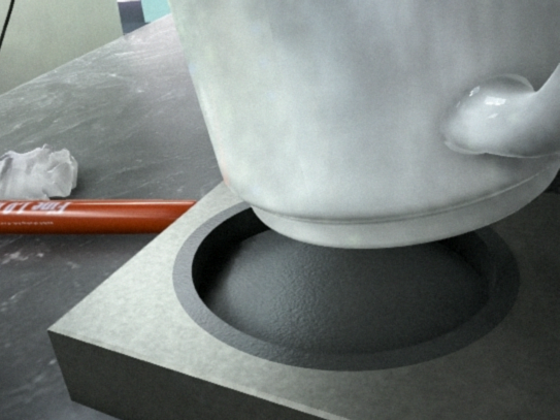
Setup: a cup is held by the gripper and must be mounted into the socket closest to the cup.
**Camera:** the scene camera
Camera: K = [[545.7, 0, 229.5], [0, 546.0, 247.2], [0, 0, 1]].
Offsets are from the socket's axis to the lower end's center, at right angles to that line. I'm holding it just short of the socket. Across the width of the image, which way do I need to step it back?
To the left.

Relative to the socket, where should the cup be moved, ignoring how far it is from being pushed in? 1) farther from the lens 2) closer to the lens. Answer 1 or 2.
1

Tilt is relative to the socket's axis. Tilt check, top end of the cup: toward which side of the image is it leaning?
Left

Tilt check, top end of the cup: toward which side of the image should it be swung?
Right

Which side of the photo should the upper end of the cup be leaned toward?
The right.
